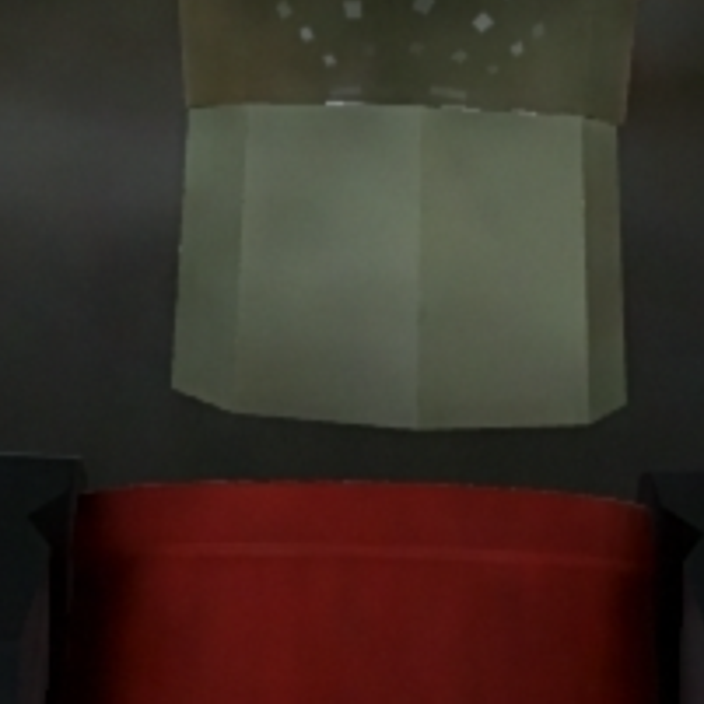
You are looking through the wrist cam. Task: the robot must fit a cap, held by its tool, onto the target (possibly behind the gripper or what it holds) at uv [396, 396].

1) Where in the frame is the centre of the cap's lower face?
(361, 507)

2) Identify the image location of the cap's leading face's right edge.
(652, 513)

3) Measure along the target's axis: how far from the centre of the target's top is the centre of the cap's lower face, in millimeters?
5.0 mm

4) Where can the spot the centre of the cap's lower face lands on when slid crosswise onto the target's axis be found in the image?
(394, 500)

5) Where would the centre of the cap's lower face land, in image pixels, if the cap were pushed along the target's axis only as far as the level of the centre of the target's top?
(363, 400)

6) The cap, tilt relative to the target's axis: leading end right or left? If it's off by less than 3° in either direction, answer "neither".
neither

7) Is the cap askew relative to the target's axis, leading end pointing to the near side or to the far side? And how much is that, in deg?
13° to the far side

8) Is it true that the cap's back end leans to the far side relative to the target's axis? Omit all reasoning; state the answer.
no

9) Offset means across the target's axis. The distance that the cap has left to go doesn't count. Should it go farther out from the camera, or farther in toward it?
Farther out from the camera, 2.5 mm.

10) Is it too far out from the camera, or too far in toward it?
Too far in toward the camera, 2.5 mm.
